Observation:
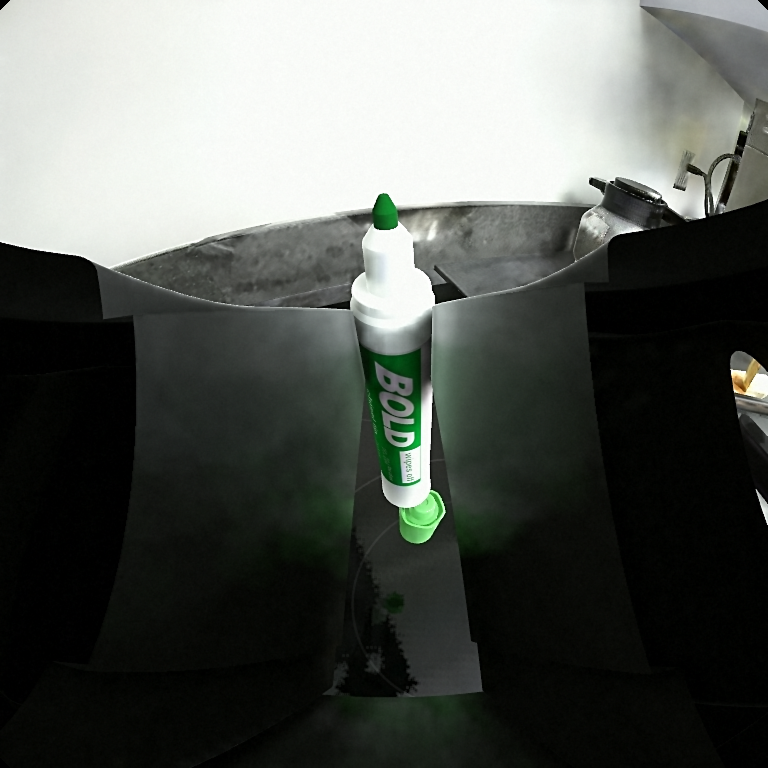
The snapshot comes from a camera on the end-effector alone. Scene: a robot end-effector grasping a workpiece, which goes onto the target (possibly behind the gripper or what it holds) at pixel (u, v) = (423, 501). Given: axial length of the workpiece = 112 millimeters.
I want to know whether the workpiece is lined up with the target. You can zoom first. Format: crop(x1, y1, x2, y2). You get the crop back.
crop(350, 420, 470, 540)
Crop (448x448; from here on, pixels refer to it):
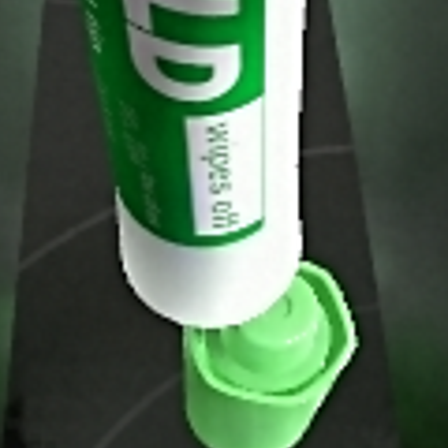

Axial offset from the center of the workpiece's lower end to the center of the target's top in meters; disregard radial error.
0.0029 m

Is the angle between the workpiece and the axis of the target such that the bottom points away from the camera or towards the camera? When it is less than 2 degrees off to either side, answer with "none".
away

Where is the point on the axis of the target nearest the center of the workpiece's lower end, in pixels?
(277, 293)

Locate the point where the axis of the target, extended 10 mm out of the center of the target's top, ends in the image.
(286, 262)

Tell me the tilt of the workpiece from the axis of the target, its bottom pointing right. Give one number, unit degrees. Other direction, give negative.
+5

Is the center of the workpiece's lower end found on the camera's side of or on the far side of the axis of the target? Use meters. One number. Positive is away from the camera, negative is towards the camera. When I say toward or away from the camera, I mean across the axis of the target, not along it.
+0.0041

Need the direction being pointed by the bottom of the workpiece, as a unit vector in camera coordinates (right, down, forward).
[0.08, 0.64, 0.76]

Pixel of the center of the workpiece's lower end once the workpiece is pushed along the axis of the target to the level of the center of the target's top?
(208, 258)

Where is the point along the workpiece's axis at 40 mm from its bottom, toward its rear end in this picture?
(196, 45)

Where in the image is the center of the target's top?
(274, 305)

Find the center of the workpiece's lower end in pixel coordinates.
(210, 245)
